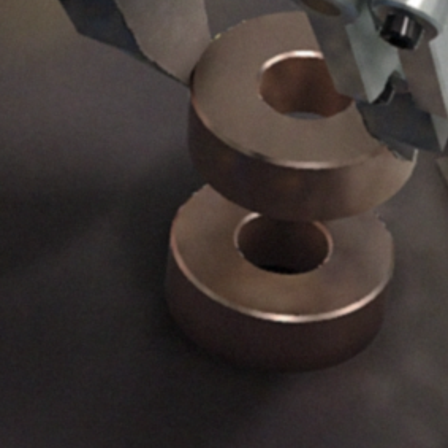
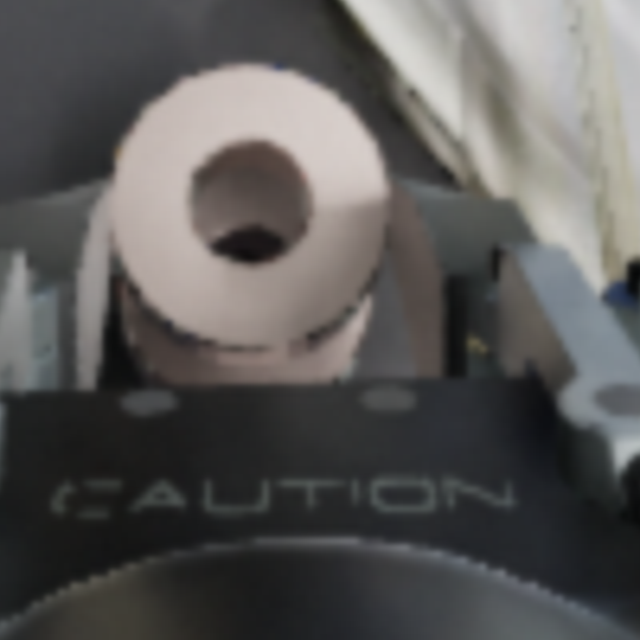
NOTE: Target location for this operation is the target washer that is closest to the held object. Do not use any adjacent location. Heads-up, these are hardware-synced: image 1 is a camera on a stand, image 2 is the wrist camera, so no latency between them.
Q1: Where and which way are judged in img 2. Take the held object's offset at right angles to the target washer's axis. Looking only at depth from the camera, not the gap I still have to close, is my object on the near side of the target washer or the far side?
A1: It's on the far side.
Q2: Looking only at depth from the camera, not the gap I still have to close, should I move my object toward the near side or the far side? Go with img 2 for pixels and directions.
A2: Toward the near side.
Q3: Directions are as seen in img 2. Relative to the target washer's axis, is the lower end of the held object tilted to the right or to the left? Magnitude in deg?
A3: 1° right
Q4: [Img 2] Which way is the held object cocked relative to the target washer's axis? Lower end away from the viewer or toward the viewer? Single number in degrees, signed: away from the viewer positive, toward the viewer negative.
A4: +5
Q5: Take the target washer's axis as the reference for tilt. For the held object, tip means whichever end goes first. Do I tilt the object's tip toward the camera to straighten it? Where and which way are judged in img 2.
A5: Yes.
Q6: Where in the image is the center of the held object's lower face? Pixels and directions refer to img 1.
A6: (301, 143)
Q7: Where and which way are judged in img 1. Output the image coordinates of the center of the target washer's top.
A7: (283, 241)
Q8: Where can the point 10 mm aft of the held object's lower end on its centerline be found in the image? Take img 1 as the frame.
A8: (305, 100)
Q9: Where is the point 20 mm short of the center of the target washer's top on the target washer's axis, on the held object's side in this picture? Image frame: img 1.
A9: (296, 153)
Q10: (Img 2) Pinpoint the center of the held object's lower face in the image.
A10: (248, 222)
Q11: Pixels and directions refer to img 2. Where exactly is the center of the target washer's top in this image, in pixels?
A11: (246, 281)
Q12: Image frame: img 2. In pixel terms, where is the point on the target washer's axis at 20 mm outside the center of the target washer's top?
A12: (250, 243)
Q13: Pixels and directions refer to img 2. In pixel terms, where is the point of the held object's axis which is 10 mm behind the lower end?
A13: (249, 206)
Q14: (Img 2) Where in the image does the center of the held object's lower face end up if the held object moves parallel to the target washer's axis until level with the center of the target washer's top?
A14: (244, 260)
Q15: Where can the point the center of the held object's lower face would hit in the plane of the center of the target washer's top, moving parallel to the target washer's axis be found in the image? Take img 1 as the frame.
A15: (289, 230)
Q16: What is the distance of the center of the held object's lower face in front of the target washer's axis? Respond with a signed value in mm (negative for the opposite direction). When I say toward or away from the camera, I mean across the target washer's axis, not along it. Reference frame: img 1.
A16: -3.1
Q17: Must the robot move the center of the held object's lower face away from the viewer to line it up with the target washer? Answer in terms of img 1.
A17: no
